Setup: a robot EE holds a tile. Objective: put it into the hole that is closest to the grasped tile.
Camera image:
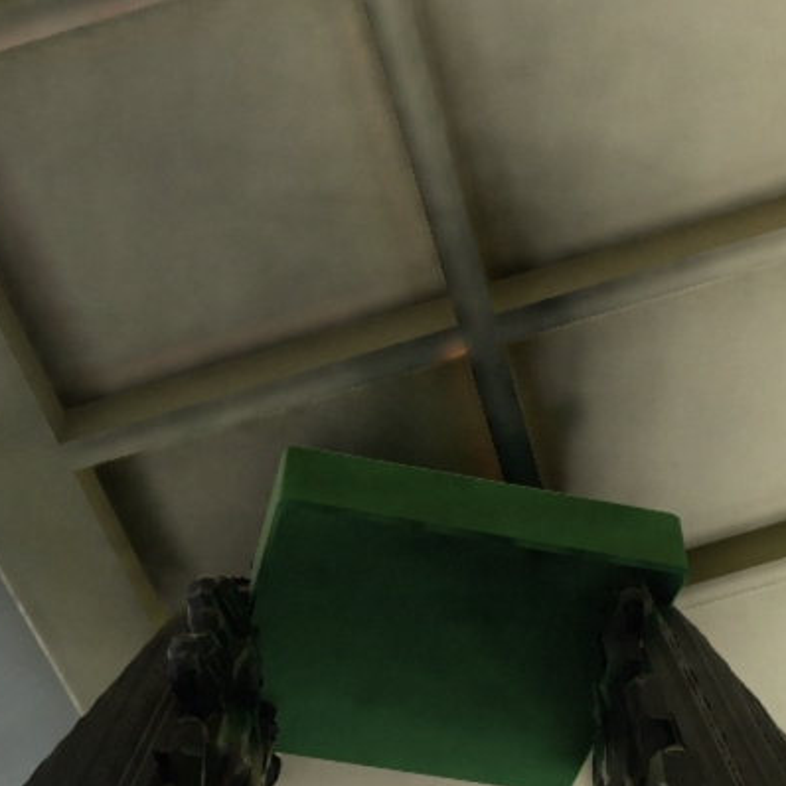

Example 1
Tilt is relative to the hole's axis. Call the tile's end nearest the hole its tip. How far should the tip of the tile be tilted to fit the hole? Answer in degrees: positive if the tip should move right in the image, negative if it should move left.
-9°
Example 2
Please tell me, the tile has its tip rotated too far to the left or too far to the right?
Too far to the right.
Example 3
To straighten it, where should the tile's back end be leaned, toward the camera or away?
It should be leaned toward the camera.
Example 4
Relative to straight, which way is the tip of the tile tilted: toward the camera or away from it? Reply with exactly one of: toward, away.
toward
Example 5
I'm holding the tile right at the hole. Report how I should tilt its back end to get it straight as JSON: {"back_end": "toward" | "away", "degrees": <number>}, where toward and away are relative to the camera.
{"back_end": "toward", "degrees": 5}
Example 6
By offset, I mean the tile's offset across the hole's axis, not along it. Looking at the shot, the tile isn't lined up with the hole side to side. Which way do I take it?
Left
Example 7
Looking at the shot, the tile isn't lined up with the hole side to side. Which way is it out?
Right
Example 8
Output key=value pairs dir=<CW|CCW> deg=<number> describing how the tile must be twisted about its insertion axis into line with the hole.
dir=CCW deg=28
